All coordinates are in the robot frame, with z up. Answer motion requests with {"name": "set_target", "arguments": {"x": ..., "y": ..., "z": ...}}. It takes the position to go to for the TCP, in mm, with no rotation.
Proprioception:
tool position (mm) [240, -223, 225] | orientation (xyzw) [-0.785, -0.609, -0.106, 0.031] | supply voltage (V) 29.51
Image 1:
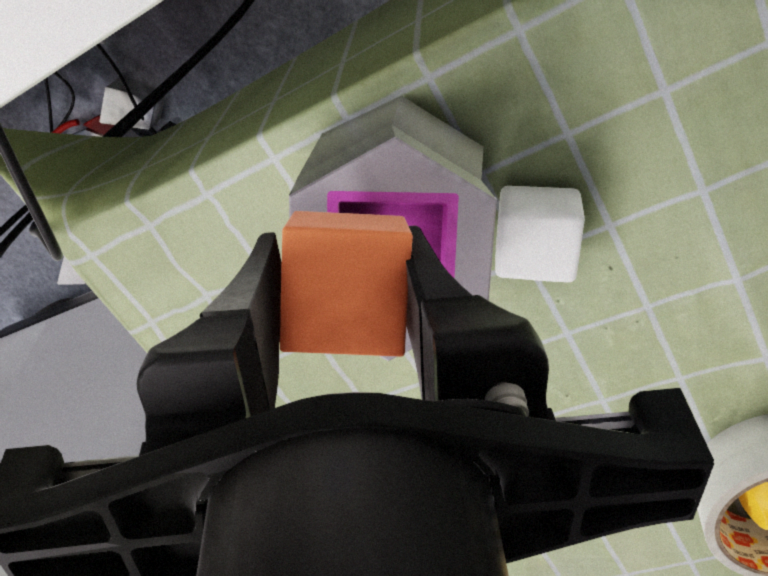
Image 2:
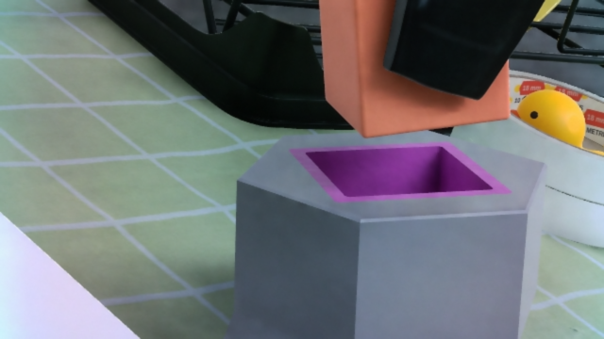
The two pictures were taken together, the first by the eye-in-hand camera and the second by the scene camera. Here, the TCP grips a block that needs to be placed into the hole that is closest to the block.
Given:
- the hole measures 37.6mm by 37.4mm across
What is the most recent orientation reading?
[-0.785, -0.609, -0.106, 0.031]

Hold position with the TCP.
{"name": "set_target", "arguments": {"x": 240, "y": -223, "z": 225}}
